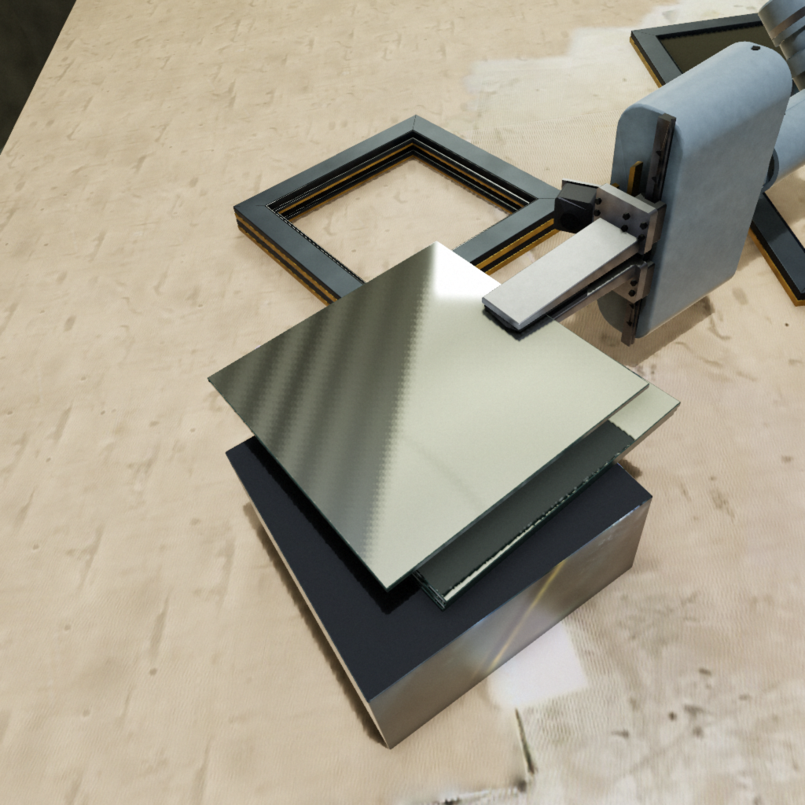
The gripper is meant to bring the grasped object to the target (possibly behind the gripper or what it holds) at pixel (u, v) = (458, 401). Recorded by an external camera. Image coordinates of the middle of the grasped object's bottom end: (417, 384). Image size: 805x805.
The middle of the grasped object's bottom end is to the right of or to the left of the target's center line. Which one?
Left

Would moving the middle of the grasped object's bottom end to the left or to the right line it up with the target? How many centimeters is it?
2.1 cm right

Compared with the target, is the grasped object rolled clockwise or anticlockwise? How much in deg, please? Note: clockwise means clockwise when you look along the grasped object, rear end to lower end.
1° clockwise

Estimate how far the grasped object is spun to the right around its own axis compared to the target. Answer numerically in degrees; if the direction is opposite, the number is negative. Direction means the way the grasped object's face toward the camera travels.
-1

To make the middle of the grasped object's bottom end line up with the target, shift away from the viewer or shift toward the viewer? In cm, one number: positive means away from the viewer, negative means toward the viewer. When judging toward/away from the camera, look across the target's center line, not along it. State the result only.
0.3

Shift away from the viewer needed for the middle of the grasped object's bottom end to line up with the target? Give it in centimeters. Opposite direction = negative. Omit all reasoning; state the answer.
0.3

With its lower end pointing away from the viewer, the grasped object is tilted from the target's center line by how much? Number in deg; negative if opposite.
0

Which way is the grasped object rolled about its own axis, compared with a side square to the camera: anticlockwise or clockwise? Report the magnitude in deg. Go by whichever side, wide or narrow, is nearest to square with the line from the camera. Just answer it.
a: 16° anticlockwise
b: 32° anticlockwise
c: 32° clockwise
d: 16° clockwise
b
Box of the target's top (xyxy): [254, 264, 682, 603]
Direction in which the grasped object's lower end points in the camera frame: [0.12, 0.64, 0.76]
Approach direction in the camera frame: [0.11, 0.64, 0.76]
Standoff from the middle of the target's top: 2.1 cm
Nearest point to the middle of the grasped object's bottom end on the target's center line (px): (456, 375)
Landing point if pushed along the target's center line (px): (420, 409)
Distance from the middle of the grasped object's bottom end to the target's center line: 2.1 cm
